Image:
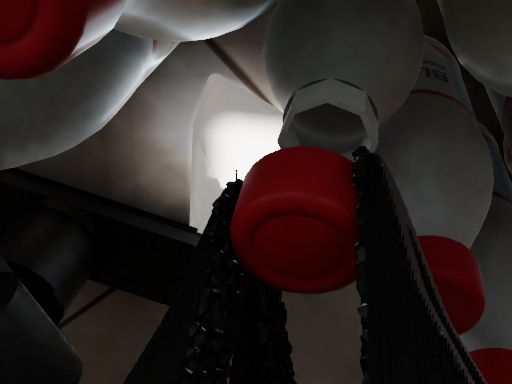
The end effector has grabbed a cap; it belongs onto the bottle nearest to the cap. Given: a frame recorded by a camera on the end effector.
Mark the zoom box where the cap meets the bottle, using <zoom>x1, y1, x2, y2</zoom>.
<zoom>240, 60, 510, 330</zoom>
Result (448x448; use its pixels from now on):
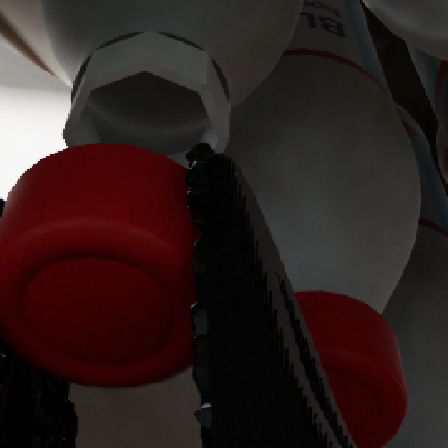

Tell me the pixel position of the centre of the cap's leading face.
(112, 236)

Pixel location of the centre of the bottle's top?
(143, 138)

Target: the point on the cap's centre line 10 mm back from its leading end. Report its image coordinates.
(102, 290)

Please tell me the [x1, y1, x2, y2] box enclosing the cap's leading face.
[2, 142, 229, 316]

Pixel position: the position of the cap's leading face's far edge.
(99, 313)

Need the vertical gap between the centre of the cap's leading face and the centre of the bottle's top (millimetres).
20 mm

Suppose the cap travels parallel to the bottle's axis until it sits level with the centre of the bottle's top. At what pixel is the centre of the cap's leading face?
(127, 159)

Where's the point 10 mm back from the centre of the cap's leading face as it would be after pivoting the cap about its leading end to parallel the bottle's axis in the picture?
(103, 284)

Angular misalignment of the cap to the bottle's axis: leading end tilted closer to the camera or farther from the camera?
closer

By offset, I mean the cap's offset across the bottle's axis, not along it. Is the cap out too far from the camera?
Yes

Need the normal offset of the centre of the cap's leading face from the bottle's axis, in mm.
4 mm
